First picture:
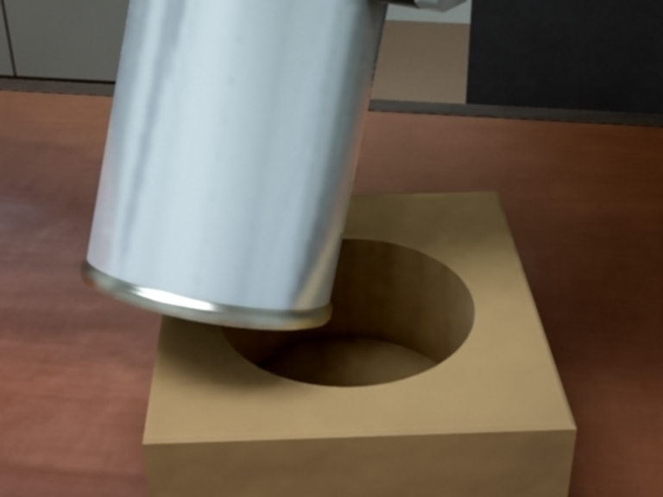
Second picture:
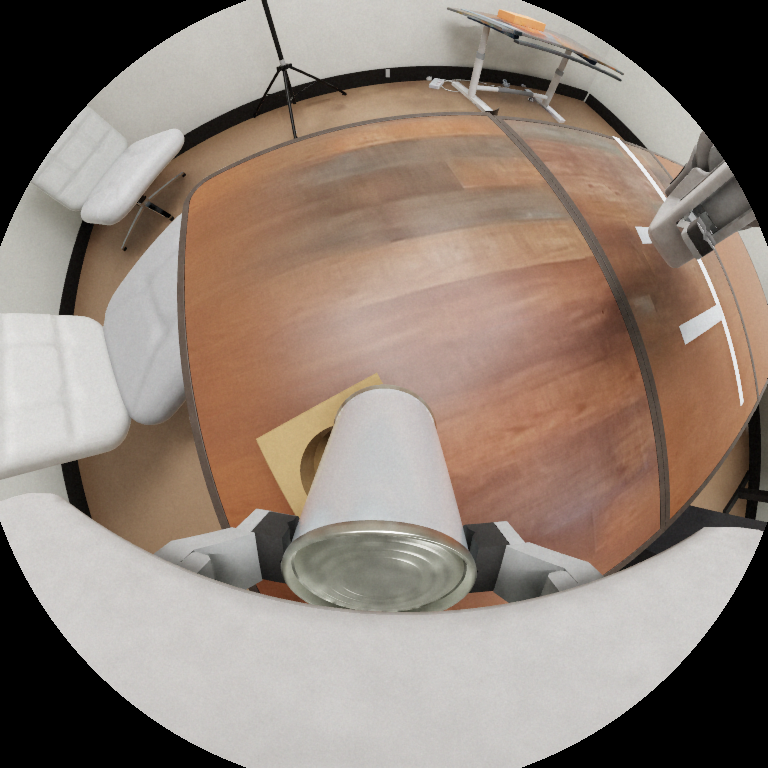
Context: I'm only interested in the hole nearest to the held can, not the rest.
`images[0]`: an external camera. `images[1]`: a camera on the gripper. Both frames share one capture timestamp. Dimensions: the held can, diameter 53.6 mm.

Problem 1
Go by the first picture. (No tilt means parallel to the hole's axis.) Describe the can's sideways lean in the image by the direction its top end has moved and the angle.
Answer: Right, 13°

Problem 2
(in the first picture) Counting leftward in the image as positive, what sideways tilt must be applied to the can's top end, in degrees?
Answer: 13°

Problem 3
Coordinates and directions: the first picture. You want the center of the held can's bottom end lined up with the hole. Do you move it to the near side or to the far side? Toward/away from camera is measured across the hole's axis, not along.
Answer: far side

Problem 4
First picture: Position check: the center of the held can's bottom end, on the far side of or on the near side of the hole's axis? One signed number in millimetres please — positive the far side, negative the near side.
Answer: -11.3

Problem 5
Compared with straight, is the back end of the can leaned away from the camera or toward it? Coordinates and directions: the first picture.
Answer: Away from the camera

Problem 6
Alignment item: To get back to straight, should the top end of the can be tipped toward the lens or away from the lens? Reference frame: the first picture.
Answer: The top end should be tipped 24° toward the lens.
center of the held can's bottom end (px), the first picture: (206, 296)
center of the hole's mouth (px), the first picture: (346, 305)
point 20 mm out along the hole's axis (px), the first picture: (346, 230)
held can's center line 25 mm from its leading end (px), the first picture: (227, 181)
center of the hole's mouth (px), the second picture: (348, 474)
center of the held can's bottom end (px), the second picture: (384, 432)
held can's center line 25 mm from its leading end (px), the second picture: (383, 460)
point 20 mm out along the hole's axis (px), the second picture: (342, 481)
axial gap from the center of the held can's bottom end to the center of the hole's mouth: 12.2 mm
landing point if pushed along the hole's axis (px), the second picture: (385, 431)
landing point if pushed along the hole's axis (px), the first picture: (210, 342)
